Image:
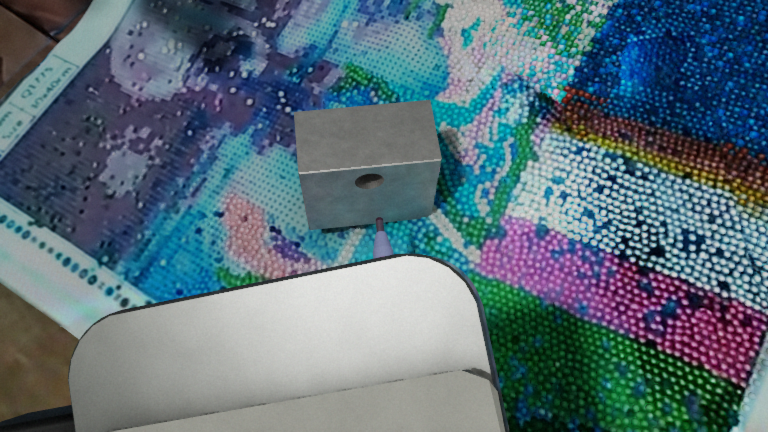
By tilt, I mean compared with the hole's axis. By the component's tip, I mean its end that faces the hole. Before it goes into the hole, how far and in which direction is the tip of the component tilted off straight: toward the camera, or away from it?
6° away from the camera
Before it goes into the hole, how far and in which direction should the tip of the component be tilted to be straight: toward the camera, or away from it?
6° toward the camera
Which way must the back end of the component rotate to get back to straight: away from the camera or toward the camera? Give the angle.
Away from the camera, 6°
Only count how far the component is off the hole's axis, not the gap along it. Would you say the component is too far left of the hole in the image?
No
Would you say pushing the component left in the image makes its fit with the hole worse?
No
